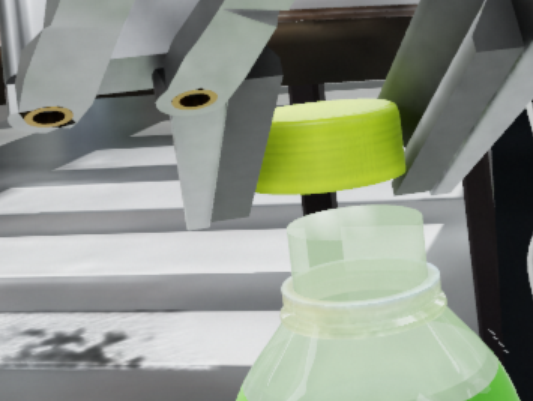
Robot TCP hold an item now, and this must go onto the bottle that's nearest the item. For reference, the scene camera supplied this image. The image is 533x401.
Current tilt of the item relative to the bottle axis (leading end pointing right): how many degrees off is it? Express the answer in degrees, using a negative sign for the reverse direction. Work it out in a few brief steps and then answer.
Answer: Leading end at [325, 177]
10 mm back along its center line: [319, 124]
If it were straight, that would be at [319, 125]
The difference has a component of 0.0 px left
At about 5.37 px/mm, that's 0.0 / 5.37 = 0.0 mm
Its tail end leans asin(0.0 / 10) = 0° that way
Answer: 0
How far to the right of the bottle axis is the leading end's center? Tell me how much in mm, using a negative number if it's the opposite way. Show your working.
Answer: Leading end at [325, 177], bottle at [354, 221]
Gap along the axis ≈ 8.8 mm
Pushed straight on, it lands at [330, 222]
Its miss has a component of 24.0 px left
Scale that way ≈ 5.31 px/mm
Offset = 24.0 / 5.31 = 4.5 mm
Answer: -4.5
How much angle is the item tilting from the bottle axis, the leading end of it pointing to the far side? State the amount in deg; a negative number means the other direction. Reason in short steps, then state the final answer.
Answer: If it were straight, the item would be seen about 78° from end-on
It's seen about 80° from end-on
Its tail end leans 80 - 78 = 2° to the far side, so its leading end points to the near side
Answer: -2
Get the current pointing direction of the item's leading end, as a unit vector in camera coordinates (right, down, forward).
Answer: [0.11, 0.99, 0.13]
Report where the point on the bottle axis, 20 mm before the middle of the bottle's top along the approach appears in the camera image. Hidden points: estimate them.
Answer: [343, 117]
